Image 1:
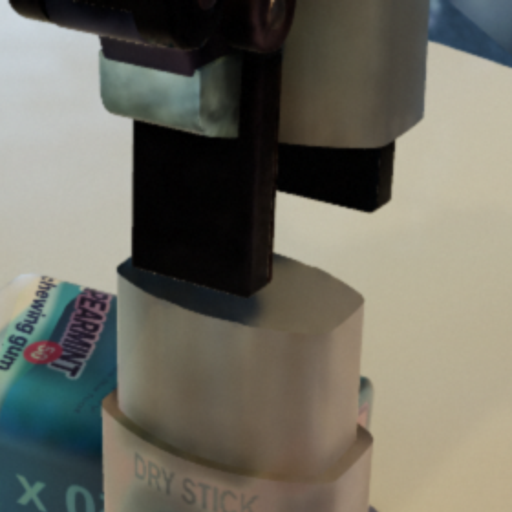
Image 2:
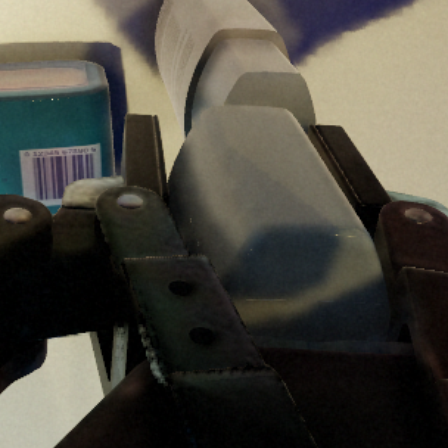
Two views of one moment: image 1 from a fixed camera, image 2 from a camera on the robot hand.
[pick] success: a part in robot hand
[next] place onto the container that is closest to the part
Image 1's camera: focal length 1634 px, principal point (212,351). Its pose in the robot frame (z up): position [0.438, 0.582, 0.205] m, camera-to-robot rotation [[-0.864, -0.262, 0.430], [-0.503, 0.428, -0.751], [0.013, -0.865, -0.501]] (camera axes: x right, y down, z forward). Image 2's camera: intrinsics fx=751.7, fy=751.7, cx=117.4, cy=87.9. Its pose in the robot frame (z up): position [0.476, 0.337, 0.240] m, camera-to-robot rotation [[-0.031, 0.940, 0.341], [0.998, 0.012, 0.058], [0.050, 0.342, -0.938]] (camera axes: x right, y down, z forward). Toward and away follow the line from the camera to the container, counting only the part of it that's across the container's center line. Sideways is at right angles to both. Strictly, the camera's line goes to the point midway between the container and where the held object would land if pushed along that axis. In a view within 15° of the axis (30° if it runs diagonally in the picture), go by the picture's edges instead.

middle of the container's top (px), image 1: (238,282)
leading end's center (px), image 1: (275,105)
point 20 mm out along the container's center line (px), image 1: (241,166)
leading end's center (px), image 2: (234,210)
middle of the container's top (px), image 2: (262,153)
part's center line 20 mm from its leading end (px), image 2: (256,270)
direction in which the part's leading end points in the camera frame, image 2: [-0.04, -0.36, 0.93]
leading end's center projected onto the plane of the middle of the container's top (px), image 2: (212,155)
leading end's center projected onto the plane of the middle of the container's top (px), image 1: (270,253)
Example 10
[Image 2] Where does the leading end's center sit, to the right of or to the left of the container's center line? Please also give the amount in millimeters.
11 mm left
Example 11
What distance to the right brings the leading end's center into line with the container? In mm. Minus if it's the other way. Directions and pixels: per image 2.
+11
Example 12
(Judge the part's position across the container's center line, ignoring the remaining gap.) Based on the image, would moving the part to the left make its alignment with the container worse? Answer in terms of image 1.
No
